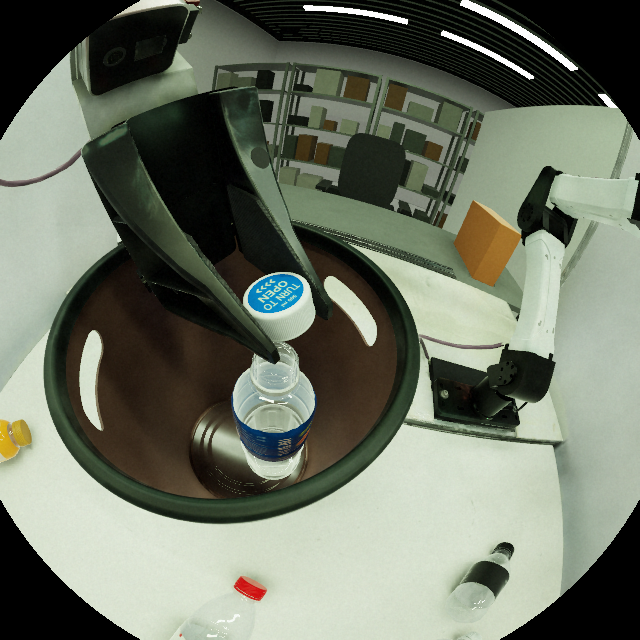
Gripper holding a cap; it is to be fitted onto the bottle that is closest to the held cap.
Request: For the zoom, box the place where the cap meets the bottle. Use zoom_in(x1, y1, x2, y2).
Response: zoom_in(200, 260, 350, 410)
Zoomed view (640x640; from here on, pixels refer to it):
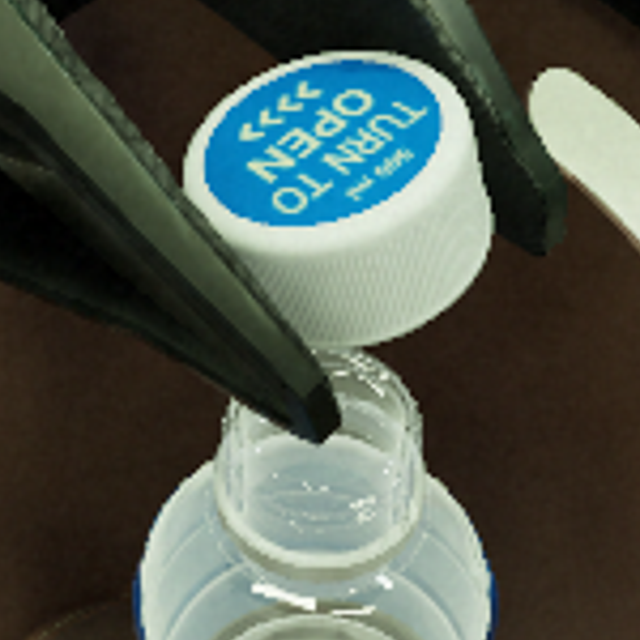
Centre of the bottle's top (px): (322, 412)
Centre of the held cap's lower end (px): (351, 237)
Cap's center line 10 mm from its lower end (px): (331, 172)
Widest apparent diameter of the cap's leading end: 282 px
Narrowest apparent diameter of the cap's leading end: 200 px
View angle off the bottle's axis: 37°
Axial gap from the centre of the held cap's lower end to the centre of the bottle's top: 32.7 mm
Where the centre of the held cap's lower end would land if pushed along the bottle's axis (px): (333, 416)
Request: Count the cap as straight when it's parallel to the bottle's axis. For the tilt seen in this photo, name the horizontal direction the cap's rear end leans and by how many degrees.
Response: Left, 17°
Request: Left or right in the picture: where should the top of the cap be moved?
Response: Right
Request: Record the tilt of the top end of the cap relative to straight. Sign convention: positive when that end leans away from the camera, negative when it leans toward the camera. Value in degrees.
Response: -4°
